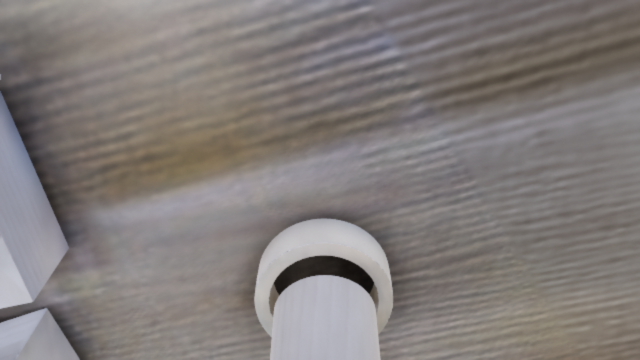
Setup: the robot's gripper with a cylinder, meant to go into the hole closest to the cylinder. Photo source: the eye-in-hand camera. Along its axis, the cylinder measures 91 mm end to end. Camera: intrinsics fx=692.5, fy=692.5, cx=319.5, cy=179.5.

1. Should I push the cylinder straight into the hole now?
No. Tilt the cylinder's back end 7° closer to the camera, pivoting on its leading end. Move the cylinder 0.22 cm closer to the camera. Then slide it straight in.

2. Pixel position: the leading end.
(324, 314)

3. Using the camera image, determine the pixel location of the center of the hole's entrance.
(323, 302)

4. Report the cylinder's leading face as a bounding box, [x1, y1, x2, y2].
[273, 275, 375, 350]

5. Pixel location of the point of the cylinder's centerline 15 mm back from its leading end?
(324, 351)

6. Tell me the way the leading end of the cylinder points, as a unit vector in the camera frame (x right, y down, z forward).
[0.00, -0.54, 0.84]

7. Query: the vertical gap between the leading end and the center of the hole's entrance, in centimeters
0.29 cm

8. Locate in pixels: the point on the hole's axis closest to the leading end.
(323, 308)

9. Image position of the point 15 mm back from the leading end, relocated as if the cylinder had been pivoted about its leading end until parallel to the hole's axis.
(324, 346)

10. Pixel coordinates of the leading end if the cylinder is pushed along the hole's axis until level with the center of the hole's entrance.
(324, 308)

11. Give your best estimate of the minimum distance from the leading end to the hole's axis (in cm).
0.22 cm
